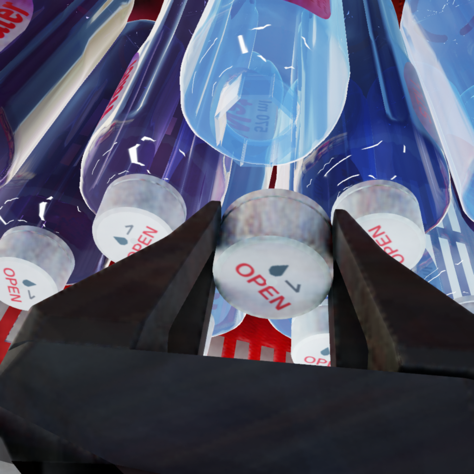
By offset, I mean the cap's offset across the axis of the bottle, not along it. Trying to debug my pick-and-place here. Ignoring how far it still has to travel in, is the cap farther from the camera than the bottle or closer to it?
Farther
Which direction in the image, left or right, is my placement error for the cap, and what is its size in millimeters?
Right, 9 mm
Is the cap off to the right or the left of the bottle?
It's off to the right.
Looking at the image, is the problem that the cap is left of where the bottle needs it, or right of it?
It's right of it.
